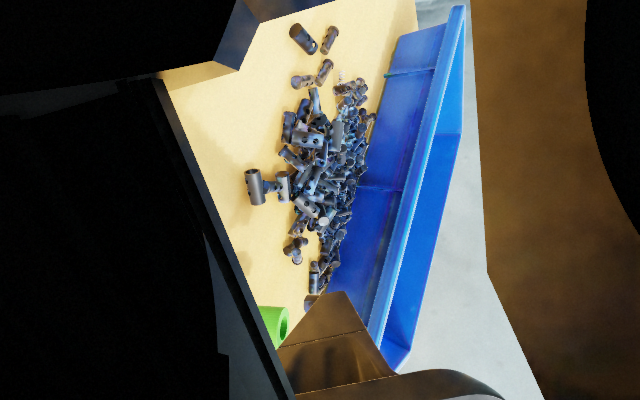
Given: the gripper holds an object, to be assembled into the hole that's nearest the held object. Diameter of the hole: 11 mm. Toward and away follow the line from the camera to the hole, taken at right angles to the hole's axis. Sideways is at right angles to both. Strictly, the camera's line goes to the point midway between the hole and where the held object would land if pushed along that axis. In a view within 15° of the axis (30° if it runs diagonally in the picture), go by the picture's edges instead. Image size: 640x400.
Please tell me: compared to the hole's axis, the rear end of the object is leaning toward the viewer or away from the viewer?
Toward
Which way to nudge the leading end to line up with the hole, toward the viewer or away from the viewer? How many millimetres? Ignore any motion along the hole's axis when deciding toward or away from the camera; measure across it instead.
Away, 12.9 mm
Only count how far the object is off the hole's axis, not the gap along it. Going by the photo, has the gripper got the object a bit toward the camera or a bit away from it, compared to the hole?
A bit toward the camera, 12.9 mm.
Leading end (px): (307, 304)
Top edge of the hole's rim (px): (285, 315)
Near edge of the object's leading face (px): (303, 303)
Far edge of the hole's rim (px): (287, 327)
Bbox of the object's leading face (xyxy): [303, 294, 311, 314]
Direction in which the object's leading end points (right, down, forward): [-0.90, 0.10, 0.42]
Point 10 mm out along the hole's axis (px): (303, 329)
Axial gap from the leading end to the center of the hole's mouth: 14.2 mm
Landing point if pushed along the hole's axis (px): (278, 302)
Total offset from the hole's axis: 17.1 mm
